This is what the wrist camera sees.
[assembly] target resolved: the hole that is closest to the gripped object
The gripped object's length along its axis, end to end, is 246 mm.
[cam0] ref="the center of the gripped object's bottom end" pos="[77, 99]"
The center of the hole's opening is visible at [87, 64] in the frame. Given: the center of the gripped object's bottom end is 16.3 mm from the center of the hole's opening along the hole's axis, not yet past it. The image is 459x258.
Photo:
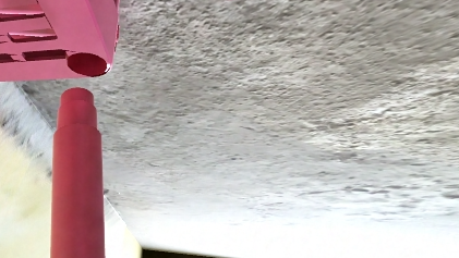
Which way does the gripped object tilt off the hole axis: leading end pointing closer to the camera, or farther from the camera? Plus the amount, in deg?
Farther, 14 degrees
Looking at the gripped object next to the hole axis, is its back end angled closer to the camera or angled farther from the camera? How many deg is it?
Closer, 14 degrees
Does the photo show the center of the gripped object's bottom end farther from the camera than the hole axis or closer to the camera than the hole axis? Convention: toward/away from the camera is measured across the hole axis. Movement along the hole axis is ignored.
Farther
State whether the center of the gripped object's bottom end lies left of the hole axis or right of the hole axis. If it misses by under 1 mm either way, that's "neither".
Left
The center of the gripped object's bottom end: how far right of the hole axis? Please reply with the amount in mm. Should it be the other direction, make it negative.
-2
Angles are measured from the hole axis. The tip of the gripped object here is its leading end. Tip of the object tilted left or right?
Left
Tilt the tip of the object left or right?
Right
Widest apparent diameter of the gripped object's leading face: 34 px
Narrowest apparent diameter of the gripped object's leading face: 22 px
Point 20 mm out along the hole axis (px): [81, 100]
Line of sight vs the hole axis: 59 degrees
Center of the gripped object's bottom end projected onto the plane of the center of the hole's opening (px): [81, 70]
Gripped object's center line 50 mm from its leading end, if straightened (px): [63, 190]
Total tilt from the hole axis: 15 degrees
